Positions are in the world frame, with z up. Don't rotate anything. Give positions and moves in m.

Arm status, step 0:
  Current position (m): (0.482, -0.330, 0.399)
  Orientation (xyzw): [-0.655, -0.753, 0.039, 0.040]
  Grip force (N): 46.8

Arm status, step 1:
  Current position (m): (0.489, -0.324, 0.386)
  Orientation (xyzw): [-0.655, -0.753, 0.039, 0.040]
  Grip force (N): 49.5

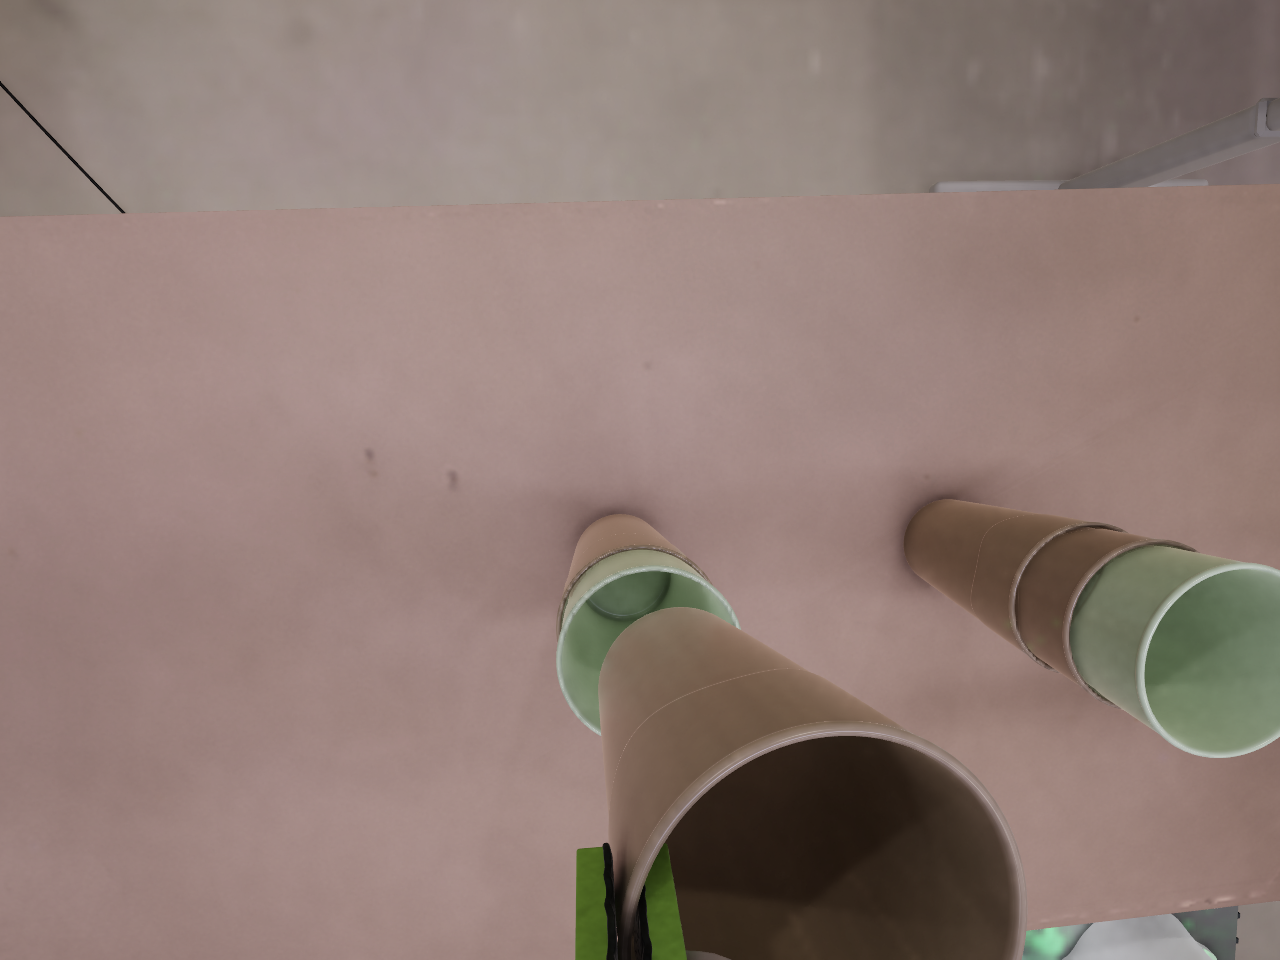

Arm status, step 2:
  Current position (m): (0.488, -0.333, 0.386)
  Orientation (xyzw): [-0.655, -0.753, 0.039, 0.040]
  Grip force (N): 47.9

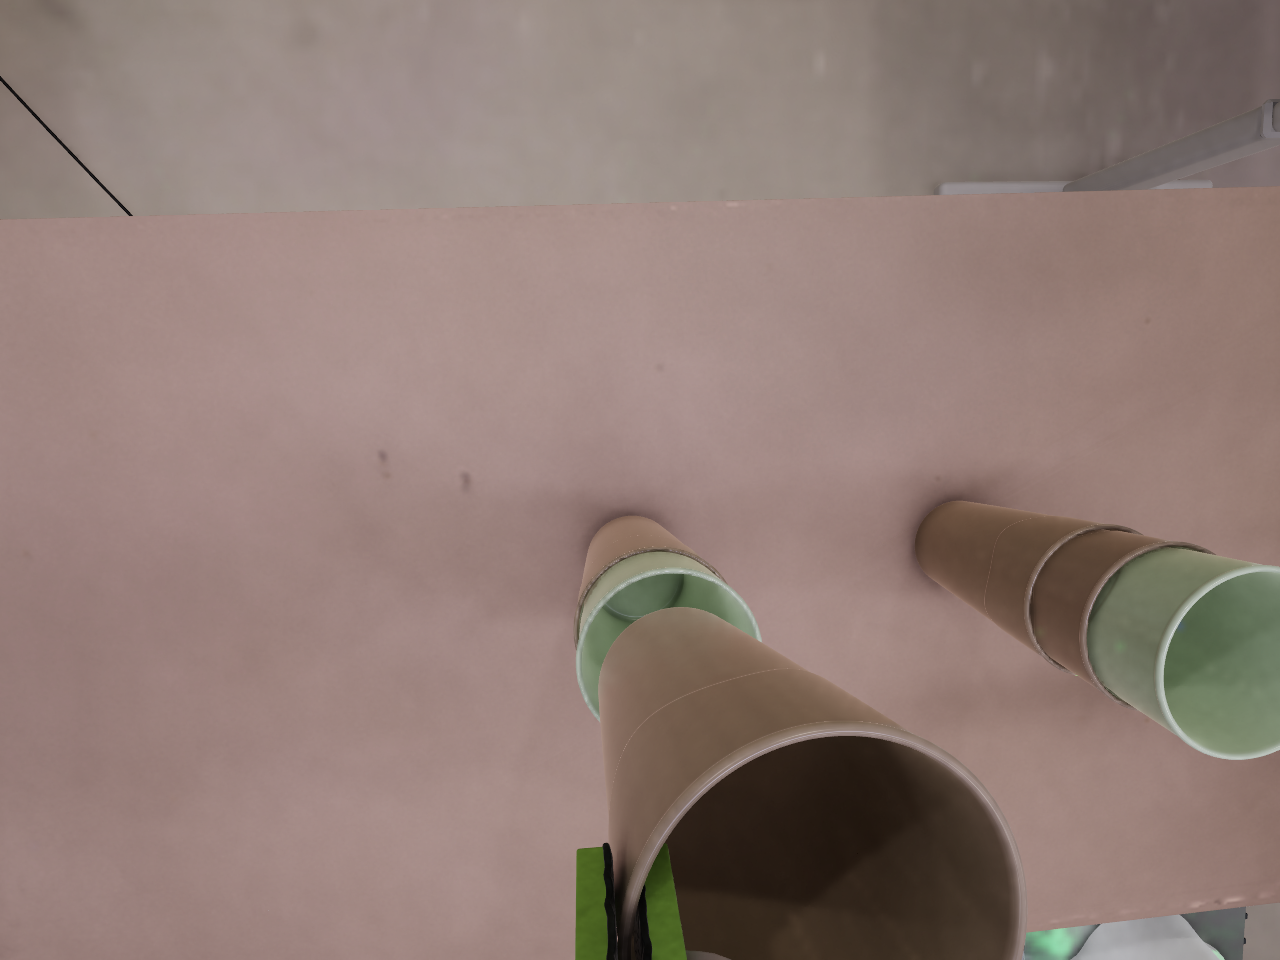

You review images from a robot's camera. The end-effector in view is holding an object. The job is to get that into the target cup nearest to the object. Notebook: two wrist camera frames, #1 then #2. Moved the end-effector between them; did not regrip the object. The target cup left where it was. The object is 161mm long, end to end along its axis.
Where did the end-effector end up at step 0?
(0.482, -0.330, 0.399)
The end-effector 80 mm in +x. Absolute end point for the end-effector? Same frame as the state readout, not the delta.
(0.568, -0.333, 0.386)
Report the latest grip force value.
47.9 N
